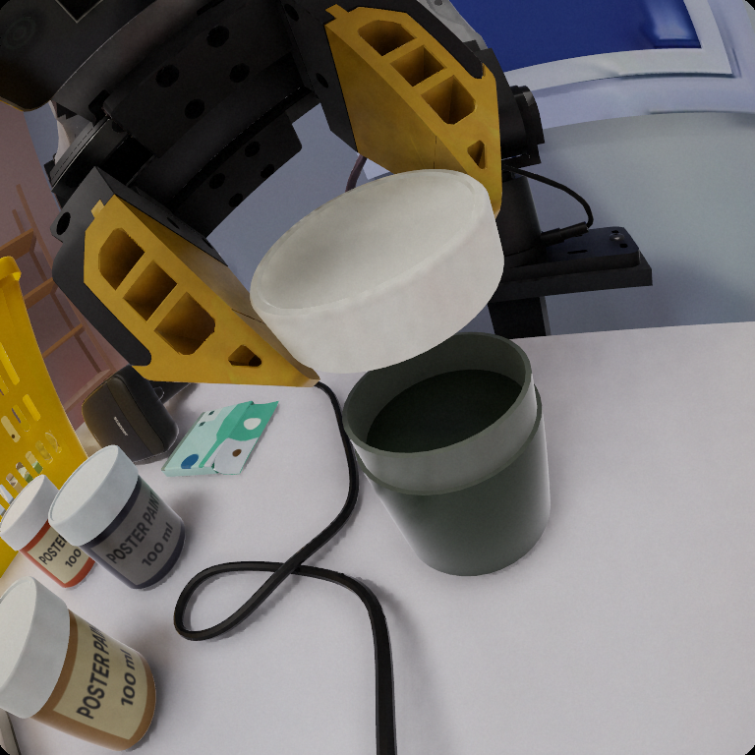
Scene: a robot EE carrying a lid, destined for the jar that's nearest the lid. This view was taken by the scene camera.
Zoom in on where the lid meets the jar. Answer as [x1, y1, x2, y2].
[240, 110, 640, 510]
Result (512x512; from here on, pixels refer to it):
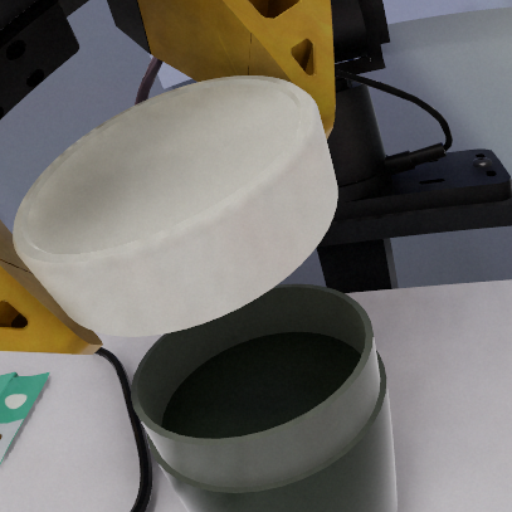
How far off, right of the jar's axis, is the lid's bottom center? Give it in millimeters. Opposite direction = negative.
-1.7
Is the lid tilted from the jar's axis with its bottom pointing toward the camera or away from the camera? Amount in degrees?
away, 16°
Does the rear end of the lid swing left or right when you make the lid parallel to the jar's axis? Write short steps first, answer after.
Bottom at [186, 217]
10 mm back along its center line: [163, 172]
If it were straight, that would be at [165, 166]
The difference has a component of 4.0 px left
At about 5.88 px/mm, that's 4.0 / 5.88 = 0.7 mm
Its rear end leans asin(0.7 / 10) = 4° that way, so its bottom points right
So: right
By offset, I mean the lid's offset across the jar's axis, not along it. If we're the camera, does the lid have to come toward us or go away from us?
toward us
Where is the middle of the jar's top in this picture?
[246, 349]
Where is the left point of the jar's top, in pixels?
[129, 392]
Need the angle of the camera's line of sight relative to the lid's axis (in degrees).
58°
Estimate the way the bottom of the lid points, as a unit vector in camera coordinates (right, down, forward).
[0.39, 0.60, 0.70]
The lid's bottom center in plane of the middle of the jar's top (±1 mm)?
no
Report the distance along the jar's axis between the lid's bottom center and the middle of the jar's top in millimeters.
26.6 mm
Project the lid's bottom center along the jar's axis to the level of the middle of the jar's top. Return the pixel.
[232, 336]
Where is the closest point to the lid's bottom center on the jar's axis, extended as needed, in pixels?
[199, 223]
